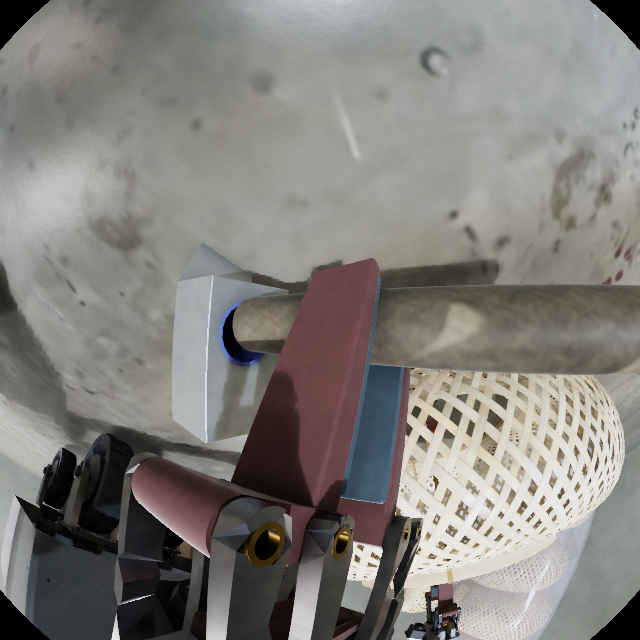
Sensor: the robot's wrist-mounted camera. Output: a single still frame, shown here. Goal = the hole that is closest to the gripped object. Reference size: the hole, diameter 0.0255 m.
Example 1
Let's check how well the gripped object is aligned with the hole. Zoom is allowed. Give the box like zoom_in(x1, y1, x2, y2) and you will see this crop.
zoom_in(210, 230, 440, 460)
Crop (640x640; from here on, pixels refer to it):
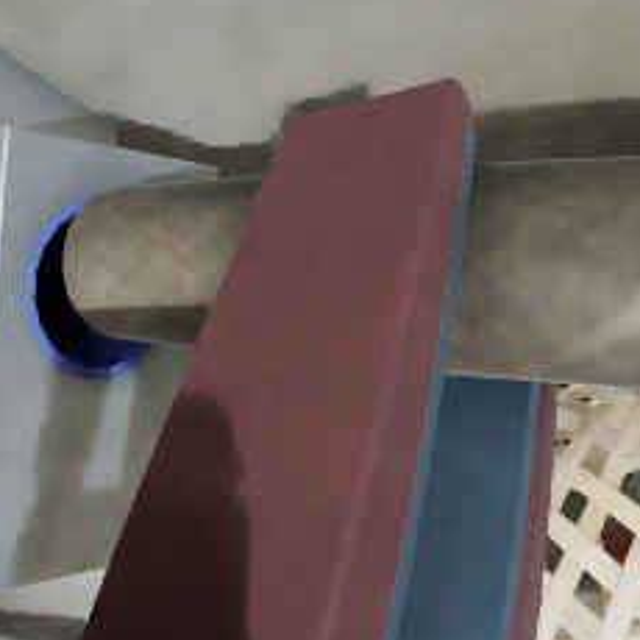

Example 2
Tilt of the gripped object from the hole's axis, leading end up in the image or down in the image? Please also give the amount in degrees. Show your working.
Leading end at [117, 261]
50 mm back along its center line: [383, 268]
If it were straight, that would be at [384, 278]
The difference has a component of 10.3 px up in the image
At about 8.47 px/mm, that's 10.3 / 8.47 = 1.2 mm
Its rear end leans asin(1.2 / 50) = 1° that way, so its leading end points down in the image
=> down, 1°

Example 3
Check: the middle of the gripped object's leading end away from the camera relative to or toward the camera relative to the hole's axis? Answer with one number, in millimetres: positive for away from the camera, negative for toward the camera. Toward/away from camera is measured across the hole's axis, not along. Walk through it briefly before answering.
Leading end at [117, 261], hole at [102, 287]
Gap along the axis ≈ 0.4 mm
Pushed straight in, it lands at [115, 261]
Its miss has a component of 11.1 px away from the camera
Scale that way ≈ 4.92 px/mm
Offset = 11.1 / 4.92 = 2.3 mm
=> 2.3

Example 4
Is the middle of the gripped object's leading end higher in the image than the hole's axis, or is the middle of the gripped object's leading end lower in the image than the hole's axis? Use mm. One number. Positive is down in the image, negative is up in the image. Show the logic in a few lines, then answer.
Leading end at [117, 261], hole at [102, 287]
Gap along the axis ≈ 0.4 mm
Pushed straight in, it lands at [115, 261]
Its miss has a component of 27.1 px up in the image
Scale that way ≈ 6.31 px/mm
Offset = 27.1 / 6.31 = 4.3 mm
=> -4.3

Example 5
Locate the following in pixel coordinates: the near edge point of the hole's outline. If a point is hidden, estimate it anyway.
[34, 283]

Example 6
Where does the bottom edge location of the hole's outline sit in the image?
[96, 369]

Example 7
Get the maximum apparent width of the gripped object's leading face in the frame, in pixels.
144 px

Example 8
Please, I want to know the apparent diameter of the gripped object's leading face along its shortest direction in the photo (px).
112 px

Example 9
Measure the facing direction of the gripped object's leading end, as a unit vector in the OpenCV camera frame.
[-0.78, -0.01, 0.62]

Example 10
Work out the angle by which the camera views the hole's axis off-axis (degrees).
38°
